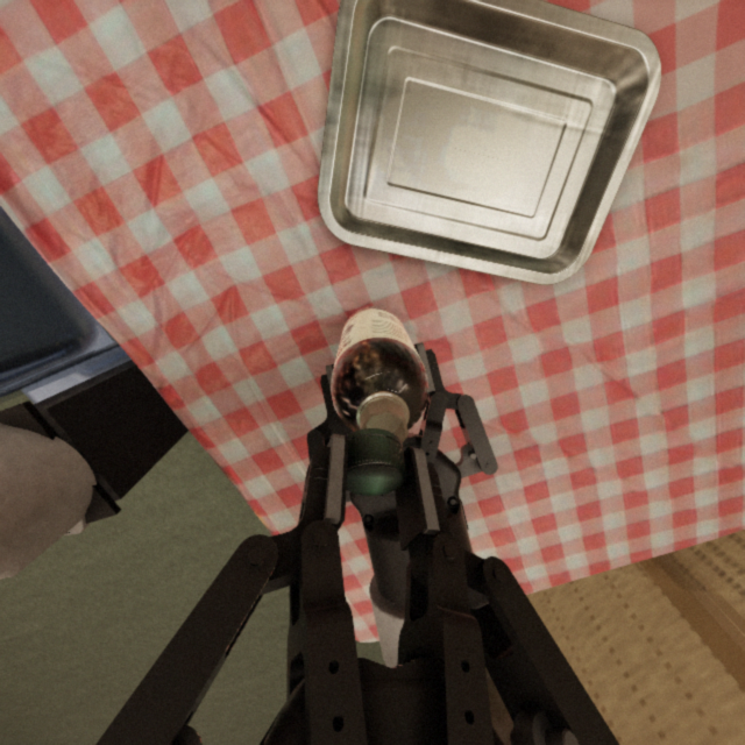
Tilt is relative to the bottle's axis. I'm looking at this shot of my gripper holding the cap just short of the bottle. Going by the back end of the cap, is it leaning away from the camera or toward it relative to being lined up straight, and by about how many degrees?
Away from the camera, 20°
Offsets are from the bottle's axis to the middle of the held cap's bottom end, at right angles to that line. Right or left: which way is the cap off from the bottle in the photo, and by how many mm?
Left, 7 mm
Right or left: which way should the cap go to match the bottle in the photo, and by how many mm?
Right, 7 mm
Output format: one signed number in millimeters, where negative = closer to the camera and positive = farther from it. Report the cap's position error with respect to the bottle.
3
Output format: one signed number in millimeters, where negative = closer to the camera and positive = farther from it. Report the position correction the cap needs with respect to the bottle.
-3
